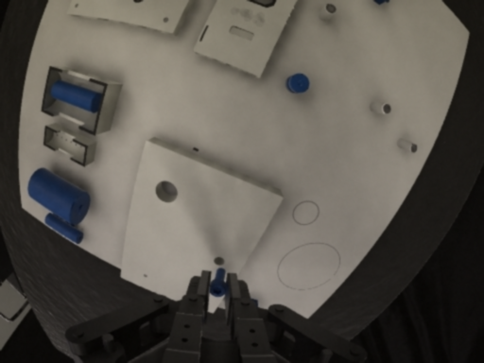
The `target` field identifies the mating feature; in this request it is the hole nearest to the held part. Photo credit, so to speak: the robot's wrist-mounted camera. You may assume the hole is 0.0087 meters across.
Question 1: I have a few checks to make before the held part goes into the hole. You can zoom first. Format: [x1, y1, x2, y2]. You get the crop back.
[170, 250, 270, 350]
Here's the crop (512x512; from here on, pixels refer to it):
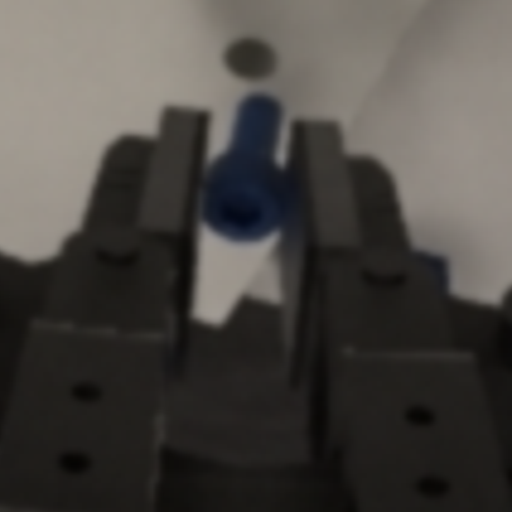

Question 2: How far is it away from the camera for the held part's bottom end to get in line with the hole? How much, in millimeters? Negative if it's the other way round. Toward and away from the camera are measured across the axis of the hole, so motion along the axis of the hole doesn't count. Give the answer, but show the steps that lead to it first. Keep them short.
Leading end at (260, 111), hole at (251, 60)
Gap along the axis ≈ 5.3 mm
Pushed straight in, it lands at (263, 90)
Its miss has a component of 27.0 px farther from the camera
Scale that way ≈ 4.38 px/mm
Offset = 27.0 / 4.38 = 6.2 mm
=> -6.2

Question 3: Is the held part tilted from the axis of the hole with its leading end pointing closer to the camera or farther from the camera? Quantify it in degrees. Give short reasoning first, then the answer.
If it were straight, the held part would be seen about 45° from end-on
It's seen about 34° from end-on
Its rear end leans 45 - 34 = 11° closer to the camera, so its leading end points farther from the camera
=> 11° farther
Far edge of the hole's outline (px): (248, 80)
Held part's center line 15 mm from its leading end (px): (250, 164)
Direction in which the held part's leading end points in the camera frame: [0.03, -0.18, 0.98]
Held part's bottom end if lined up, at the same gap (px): (247, 82)
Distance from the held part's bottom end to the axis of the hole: 6.8 mm
